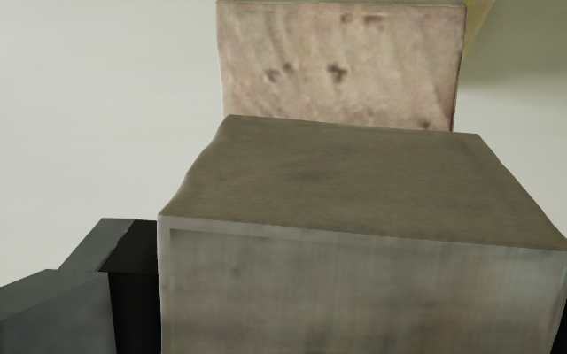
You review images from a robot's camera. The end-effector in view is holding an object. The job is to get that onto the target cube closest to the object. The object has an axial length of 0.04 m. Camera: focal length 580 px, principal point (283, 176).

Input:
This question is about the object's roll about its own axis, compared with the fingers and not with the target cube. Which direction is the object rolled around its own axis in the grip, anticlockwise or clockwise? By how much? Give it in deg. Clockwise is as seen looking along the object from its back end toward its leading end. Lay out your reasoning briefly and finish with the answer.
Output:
Across its leading end, its midline runs from (223, 225) to (457, 246)
Square in the fingers, that would run from (223, 230) to (458, 241)
So it's rolled about 3° clockwise
Answer: 3 degrees clockwise
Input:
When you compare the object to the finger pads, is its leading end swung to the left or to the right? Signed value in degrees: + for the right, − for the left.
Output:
0
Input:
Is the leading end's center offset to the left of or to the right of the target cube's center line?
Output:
Right
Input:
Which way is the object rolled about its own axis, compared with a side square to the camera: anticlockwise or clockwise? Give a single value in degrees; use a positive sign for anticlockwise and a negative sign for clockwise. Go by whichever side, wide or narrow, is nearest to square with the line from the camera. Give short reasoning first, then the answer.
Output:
Across its leading end, its midline runs from (223, 225) to (457, 246)
Square to the camera, that would run from (224, 237) to (459, 234)
So it's rolled about 7° clockwise
Answer: -7
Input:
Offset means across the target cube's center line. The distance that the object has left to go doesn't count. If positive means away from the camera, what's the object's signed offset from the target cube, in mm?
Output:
+7.3 mm
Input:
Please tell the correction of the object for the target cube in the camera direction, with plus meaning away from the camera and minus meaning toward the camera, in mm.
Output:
-7.3 mm
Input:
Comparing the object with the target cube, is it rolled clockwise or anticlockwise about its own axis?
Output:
Clockwise
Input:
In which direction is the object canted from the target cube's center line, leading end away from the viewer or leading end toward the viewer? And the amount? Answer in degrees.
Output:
7 degrees away
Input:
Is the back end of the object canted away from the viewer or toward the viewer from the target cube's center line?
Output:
Toward
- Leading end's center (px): (339, 236)
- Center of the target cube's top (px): (333, 123)
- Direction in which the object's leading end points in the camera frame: [0.08, -0.35, 0.93]
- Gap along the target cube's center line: 30.7 mm
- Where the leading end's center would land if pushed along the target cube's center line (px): (356, 162)
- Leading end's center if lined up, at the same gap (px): (309, 188)
